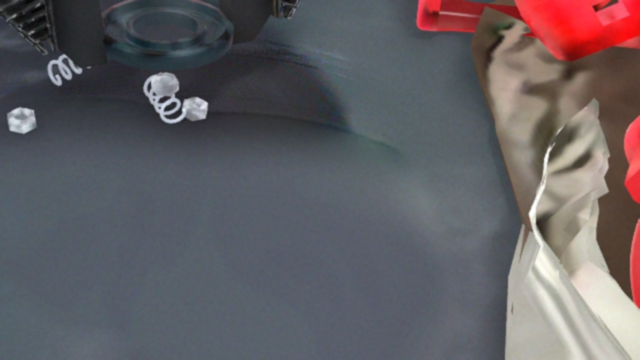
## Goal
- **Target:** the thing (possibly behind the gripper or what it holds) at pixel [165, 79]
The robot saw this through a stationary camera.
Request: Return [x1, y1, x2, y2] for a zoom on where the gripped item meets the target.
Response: [20, 0, 250, 230]
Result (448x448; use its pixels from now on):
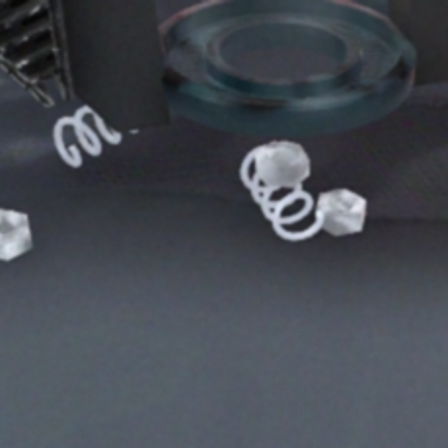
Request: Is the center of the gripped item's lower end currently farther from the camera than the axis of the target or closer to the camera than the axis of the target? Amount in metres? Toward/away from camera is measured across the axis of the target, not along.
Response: Farther, 0.0007 m
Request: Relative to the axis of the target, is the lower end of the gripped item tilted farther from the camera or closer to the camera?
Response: Closer
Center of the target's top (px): (283, 154)
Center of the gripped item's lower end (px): (284, 74)
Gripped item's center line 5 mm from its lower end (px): (283, 49)
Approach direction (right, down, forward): [-0.14, 0.69, 0.71]
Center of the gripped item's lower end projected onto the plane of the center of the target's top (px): (285, 152)
